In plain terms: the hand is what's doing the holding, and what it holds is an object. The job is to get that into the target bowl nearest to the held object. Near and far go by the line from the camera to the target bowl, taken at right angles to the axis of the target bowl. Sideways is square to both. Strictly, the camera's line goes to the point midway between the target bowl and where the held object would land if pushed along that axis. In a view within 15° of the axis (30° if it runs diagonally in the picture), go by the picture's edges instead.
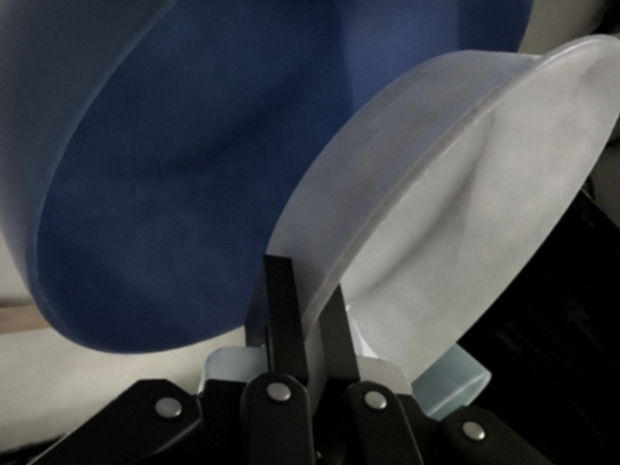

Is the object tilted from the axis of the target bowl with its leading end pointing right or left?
Left
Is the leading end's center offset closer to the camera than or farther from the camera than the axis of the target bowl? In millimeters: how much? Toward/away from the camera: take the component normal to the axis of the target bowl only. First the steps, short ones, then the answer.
Leading end at (381,193), target bowl at (315,157)
Gap along the axis ≈ 17.9 mm
Pushed straight in, it lands at (344,153)
Its miss has a component of 16.8 px farther from the camera
Scale that way ≈ 1.55 px/mm
Offset = 16.8 / 1.55 = 10.8 mm
Final answer: Farther, 10.8 mm
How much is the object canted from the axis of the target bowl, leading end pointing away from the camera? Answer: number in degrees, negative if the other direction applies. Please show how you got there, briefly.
If it were straight, the object would be seen about 68° from end-on
It's seen about 67° from end-on
Its rear end leans 68 - 67 = 1° closer to the camera, so its leading end points farther from the camera
Final answer: 1
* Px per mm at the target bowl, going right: 3.5
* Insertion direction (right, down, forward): [-0.62, -0.70, 0.35]
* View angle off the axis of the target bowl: 62 degrees
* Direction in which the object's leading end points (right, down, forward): [-0.69, -0.62, 0.38]
